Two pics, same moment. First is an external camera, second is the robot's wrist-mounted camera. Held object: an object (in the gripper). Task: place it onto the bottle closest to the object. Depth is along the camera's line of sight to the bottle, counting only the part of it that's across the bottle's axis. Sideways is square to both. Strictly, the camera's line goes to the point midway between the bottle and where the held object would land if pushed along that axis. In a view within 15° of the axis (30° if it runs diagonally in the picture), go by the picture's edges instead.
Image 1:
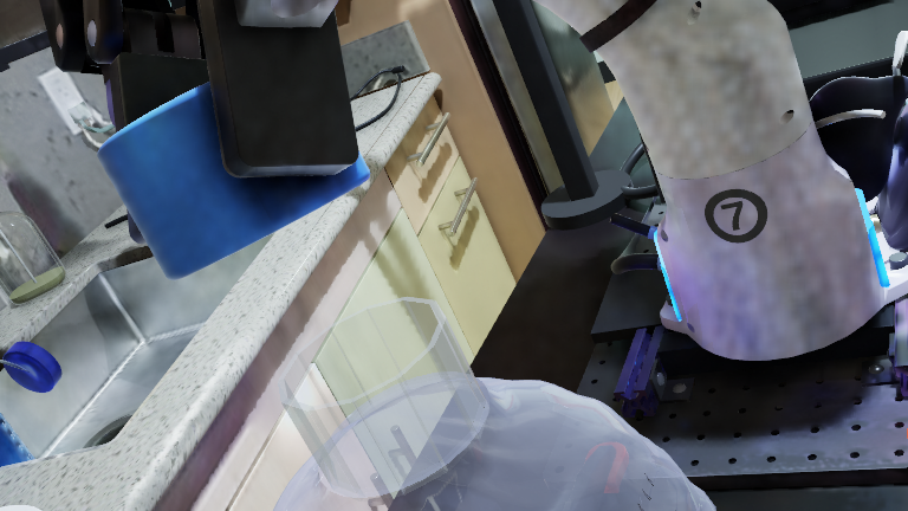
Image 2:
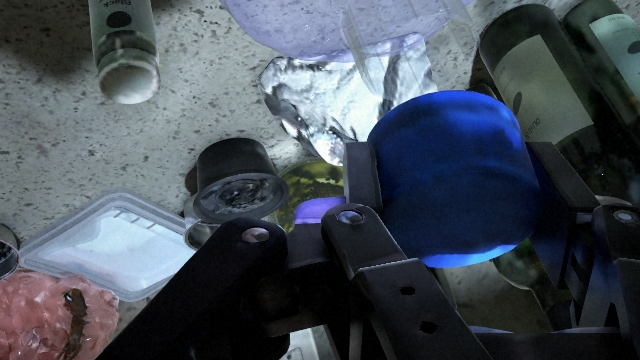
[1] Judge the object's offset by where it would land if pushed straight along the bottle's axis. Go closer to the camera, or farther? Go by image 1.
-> Closer.

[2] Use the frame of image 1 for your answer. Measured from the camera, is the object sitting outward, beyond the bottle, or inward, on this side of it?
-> Outward

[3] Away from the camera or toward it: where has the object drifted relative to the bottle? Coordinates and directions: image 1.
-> Away from it

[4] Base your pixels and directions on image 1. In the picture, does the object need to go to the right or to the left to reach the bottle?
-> It needs to go to the right.

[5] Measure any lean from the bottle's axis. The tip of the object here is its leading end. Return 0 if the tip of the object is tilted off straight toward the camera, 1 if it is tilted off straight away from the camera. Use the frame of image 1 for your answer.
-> 0
